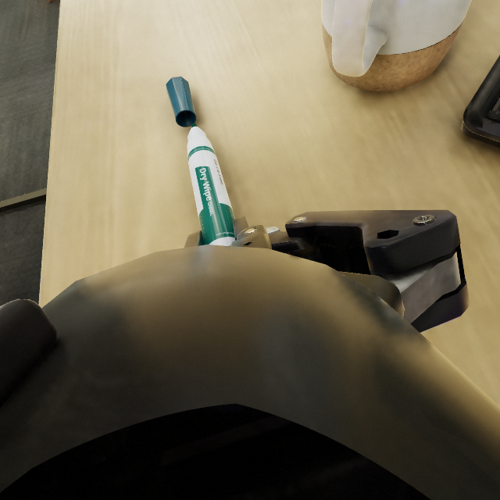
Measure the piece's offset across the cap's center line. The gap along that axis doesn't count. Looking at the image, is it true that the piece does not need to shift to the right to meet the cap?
Yes
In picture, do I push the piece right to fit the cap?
No
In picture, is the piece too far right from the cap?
Yes
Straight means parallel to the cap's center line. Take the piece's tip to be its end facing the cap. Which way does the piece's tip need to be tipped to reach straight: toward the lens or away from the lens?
Toward the lens, by 9°.
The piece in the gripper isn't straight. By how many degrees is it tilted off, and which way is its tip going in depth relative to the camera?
9°, tip away from the camera
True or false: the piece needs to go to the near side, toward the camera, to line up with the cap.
True
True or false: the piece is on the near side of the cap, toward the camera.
False
